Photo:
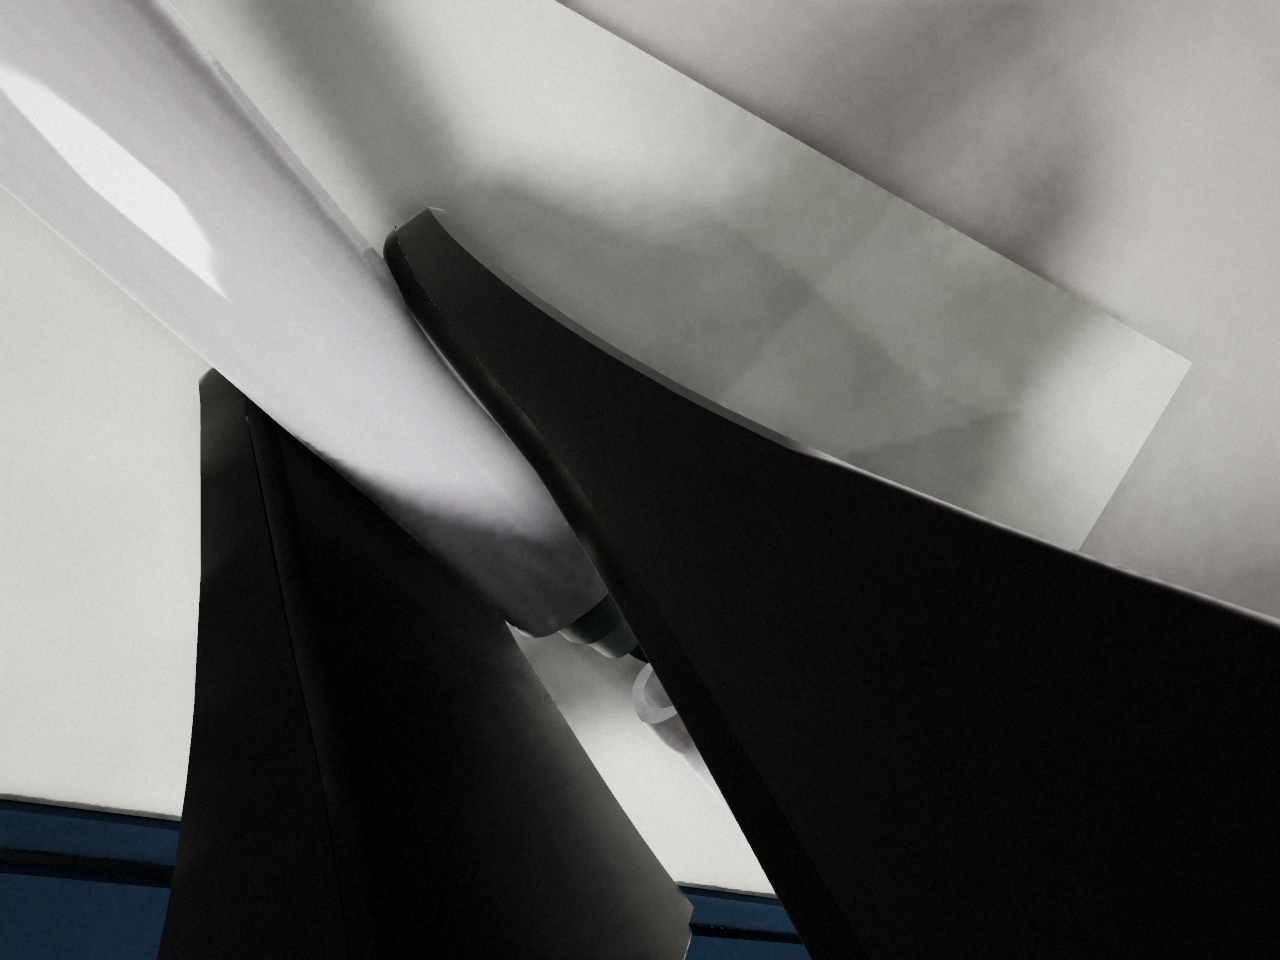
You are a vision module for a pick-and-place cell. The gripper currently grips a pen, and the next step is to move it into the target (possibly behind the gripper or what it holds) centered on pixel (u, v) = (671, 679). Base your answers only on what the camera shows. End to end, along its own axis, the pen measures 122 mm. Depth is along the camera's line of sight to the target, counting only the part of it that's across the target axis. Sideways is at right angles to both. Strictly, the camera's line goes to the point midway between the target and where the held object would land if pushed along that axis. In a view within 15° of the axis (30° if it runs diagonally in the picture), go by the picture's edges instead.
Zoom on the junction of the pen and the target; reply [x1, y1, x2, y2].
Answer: [430, 480, 850, 900]
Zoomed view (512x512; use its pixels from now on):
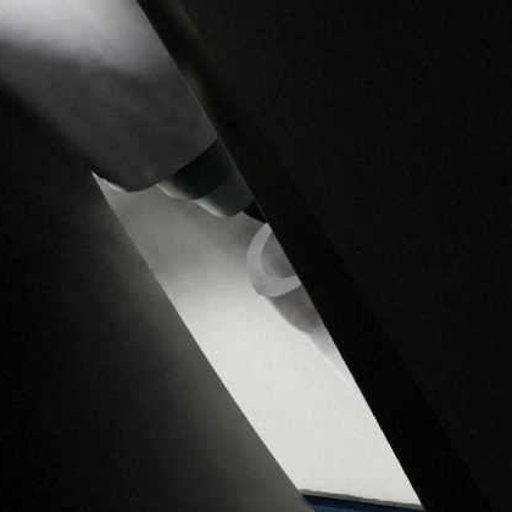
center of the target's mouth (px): (294, 242)
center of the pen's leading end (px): (265, 221)
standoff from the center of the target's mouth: 0.0140 m
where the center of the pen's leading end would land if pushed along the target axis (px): (326, 294)
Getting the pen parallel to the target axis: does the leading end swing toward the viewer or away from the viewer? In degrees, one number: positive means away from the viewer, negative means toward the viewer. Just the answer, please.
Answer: -15
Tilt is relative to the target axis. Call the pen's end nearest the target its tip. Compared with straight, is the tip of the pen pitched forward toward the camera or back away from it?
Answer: The tip is pitched back away from the camera.
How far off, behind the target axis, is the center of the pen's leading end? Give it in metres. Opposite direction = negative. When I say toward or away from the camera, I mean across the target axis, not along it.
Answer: -0.0120
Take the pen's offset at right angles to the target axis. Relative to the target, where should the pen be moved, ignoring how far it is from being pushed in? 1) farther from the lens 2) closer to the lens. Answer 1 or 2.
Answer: 1
